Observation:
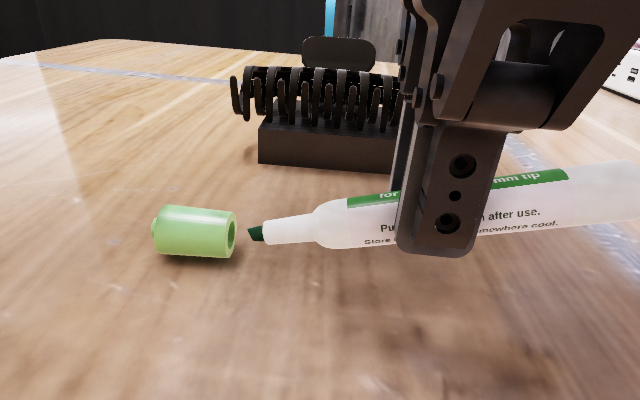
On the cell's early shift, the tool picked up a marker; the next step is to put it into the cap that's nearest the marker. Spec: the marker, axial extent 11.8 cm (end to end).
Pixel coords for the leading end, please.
(246, 232)
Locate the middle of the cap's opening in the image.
(231, 234)
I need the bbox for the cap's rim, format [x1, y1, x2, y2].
[227, 220, 234, 249]
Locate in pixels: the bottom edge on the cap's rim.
(229, 249)
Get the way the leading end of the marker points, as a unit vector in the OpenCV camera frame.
[-0.98, 0.13, 0.14]
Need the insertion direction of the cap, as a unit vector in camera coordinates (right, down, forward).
[-1.00, -0.09, 0.03]
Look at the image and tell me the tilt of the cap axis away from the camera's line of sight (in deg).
76.9°
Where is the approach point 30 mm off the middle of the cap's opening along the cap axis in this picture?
(319, 243)
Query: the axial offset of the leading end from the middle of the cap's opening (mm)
5.6 mm
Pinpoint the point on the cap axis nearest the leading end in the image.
(247, 236)
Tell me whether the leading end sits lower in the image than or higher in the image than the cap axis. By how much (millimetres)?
Higher, 1.2 mm
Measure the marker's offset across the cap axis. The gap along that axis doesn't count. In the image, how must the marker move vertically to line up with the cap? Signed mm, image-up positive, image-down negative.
-1.2 mm
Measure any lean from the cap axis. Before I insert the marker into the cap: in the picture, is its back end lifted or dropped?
Lifted
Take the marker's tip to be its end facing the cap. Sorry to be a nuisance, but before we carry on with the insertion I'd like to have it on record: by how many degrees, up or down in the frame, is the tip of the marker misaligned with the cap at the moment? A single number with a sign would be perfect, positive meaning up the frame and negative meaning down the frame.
-11.5°
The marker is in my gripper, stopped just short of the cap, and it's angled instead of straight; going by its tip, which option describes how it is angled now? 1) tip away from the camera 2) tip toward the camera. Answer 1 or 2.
1
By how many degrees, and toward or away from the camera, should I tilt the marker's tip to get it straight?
7.9 degrees, toward the camera.
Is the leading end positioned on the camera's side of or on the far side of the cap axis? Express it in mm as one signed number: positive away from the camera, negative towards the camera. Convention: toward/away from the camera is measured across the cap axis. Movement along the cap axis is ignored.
-1.6
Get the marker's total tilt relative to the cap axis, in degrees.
13.9°
